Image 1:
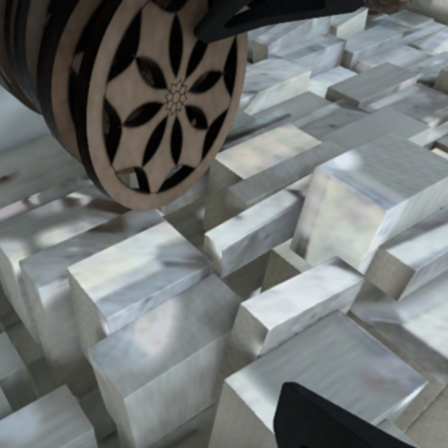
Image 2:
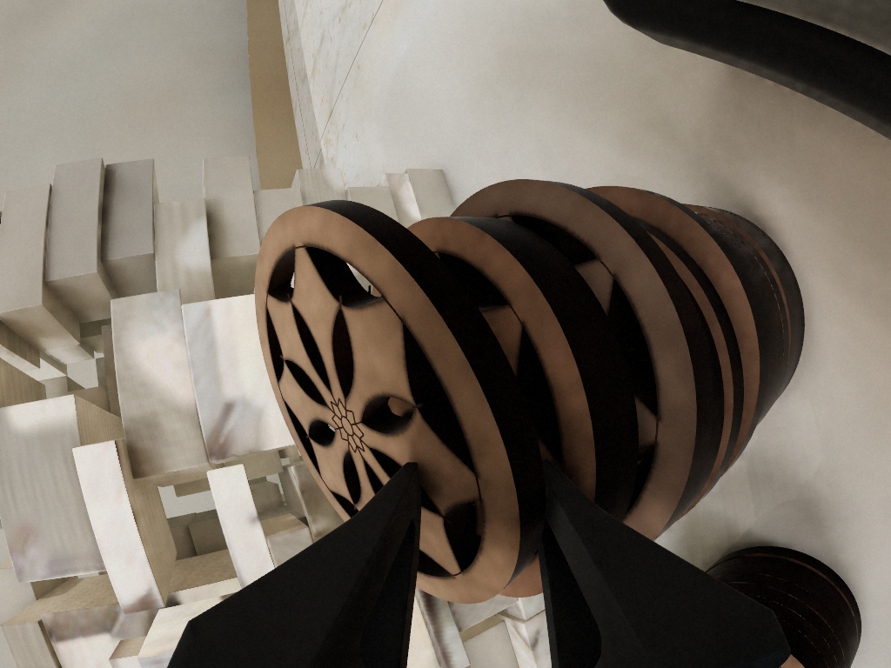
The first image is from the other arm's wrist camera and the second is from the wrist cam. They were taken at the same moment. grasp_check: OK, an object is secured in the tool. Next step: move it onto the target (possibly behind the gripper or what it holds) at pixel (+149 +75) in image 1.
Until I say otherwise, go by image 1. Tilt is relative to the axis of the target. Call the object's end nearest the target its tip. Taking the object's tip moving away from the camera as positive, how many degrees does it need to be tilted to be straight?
6°

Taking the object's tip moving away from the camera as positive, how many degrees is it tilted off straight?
-6°

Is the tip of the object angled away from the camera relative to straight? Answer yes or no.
no

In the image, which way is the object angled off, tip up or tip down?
Tip down

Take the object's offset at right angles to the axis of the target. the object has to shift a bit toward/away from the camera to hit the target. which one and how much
away, 6.0 mm

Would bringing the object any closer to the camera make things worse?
Yes

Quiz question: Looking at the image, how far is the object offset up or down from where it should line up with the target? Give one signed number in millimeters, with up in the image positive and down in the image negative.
-4.8 mm

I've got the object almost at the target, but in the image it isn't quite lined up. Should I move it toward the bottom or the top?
top
